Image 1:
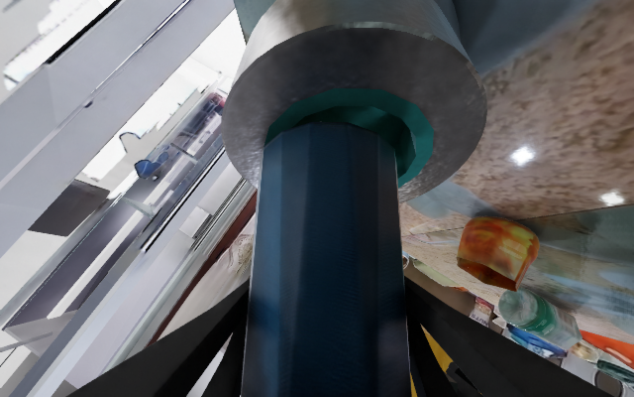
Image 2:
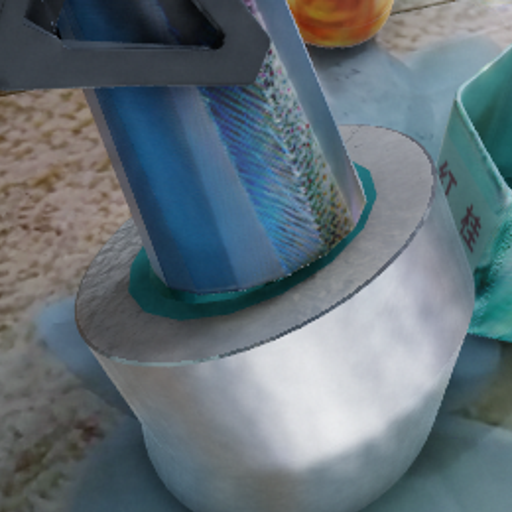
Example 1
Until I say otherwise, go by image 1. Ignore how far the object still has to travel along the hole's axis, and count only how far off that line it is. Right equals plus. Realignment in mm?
10.6 mm
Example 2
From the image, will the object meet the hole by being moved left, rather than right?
No
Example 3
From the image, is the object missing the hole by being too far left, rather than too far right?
Yes
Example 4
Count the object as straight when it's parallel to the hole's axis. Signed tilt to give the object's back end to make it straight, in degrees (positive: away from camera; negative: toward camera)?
-4°
